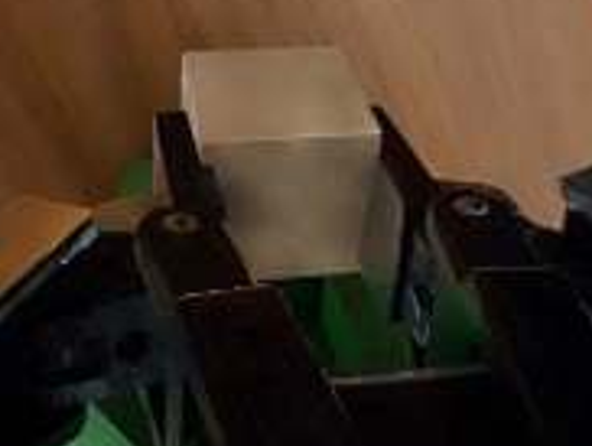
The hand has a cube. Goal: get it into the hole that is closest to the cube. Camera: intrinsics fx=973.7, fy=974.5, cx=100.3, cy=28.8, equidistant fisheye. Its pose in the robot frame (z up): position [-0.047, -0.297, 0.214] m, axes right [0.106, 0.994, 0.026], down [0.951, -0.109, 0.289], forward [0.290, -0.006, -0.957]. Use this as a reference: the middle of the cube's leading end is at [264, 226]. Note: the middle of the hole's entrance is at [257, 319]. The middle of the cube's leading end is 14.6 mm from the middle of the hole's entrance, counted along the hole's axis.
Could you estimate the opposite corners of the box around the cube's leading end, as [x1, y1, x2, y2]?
[178, 175, 360, 285]
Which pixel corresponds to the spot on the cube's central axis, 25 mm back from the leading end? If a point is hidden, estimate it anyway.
[274, 106]
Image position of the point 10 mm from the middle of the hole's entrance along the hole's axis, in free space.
[261, 271]
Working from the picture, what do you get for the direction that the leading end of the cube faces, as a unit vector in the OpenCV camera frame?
[0.02, 0.89, 0.45]
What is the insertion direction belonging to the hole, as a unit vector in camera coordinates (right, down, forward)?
[0.01, 0.96, 0.29]
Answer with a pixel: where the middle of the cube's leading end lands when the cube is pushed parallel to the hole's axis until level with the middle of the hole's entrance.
[259, 295]
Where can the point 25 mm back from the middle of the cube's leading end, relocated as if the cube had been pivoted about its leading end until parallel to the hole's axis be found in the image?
[272, 95]
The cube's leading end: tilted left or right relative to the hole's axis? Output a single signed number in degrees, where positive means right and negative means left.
-1
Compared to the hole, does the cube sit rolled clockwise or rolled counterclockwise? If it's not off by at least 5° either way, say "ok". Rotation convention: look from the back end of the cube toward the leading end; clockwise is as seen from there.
ok
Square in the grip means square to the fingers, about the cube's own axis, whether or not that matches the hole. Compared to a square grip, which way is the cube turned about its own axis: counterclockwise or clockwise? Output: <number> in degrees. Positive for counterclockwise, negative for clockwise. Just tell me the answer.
0
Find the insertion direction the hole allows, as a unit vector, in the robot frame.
[1.00, -0.10, 0.00]
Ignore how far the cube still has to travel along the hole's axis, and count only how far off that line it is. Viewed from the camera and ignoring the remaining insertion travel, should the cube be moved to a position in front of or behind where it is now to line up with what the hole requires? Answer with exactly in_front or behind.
in_front
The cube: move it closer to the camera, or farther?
Closer
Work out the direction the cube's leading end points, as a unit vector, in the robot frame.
[0.98, -0.08, -0.17]
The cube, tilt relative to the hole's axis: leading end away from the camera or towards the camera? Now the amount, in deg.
away, 10°
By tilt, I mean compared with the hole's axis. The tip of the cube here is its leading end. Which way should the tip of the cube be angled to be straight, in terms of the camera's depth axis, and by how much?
Toward the camera, 10°
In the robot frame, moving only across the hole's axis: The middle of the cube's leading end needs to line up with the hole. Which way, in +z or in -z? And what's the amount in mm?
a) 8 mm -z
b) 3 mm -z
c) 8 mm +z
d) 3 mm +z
c
